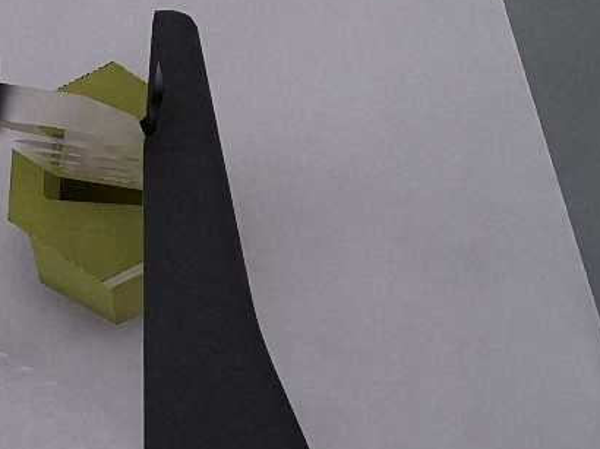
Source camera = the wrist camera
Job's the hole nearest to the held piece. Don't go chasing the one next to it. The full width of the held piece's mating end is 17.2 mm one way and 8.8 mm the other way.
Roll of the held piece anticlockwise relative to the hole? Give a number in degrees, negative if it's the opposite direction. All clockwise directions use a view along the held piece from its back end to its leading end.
-5.6

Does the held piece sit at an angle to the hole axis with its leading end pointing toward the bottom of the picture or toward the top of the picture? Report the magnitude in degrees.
up, 0.6°

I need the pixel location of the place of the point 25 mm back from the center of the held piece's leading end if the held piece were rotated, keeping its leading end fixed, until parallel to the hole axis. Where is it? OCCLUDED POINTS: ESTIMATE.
(109, 135)

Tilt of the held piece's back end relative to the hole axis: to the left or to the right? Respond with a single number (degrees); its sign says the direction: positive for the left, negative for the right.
+0.5

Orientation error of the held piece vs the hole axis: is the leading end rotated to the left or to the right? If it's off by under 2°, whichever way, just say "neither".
neither

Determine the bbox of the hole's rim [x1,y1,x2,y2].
[42, 133, 171, 207]

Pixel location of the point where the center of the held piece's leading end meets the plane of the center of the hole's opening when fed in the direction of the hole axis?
(120, 163)

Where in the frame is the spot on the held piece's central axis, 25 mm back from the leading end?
(108, 137)

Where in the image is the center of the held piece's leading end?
(118, 157)

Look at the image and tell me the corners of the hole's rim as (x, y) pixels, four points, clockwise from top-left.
(46, 133), (171, 140), (168, 207), (42, 199)

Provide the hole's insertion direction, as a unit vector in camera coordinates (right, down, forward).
[0.13, 0.19, 0.97]

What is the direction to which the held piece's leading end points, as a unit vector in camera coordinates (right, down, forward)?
[0.14, 0.18, 0.97]

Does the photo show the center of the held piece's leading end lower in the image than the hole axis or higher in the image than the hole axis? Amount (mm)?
higher, 1 mm

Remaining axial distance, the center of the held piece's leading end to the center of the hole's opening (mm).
Hard to tell from nearly end-on: roughly 3 to 26 mm. A side view would help.

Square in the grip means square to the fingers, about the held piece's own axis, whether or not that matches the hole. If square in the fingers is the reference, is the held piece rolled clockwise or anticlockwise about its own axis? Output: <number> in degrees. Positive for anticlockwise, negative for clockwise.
-6.2

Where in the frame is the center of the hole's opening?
(106, 169)
